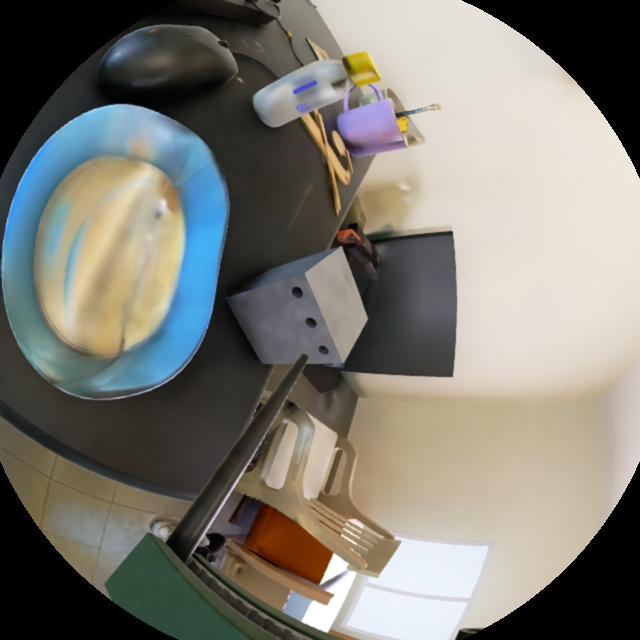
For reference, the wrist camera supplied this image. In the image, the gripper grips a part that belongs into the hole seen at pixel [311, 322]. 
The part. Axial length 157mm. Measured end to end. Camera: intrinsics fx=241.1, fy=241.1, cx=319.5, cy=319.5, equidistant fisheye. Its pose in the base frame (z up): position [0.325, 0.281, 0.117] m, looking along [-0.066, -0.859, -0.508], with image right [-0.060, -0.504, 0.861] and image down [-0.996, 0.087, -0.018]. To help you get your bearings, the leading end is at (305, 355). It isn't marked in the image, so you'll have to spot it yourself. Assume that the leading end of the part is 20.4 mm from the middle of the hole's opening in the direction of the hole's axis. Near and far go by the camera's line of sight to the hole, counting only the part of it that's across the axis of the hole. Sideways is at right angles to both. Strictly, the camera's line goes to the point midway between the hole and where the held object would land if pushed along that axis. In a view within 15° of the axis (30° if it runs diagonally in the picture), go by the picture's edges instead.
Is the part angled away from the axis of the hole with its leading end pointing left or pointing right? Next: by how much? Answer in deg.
Left, 3°

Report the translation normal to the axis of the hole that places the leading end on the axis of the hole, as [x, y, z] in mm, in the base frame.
[3.2, 1.5, -7.0]

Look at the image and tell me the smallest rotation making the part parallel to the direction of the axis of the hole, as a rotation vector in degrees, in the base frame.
[-4, -2, 0]

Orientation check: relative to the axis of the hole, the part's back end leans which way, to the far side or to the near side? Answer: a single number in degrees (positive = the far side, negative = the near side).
-4

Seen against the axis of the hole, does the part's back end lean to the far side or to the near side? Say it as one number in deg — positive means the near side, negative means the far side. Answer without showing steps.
4

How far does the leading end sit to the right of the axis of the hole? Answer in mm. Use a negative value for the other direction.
7.3

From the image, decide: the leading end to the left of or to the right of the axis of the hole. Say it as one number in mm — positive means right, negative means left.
7.3

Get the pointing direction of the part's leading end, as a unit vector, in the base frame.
[0.43, -0.90, -0.09]

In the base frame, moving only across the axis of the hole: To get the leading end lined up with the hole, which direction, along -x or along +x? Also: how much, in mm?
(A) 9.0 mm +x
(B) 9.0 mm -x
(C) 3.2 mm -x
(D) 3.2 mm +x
D
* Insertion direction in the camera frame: [0.43, -0.51, 0.74]
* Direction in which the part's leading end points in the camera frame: [0.35, -0.51, 0.79]
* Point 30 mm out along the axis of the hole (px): (276, 362)
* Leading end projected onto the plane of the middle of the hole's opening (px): (325, 329)
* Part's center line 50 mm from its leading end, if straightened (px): (228, 454)
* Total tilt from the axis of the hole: 5°
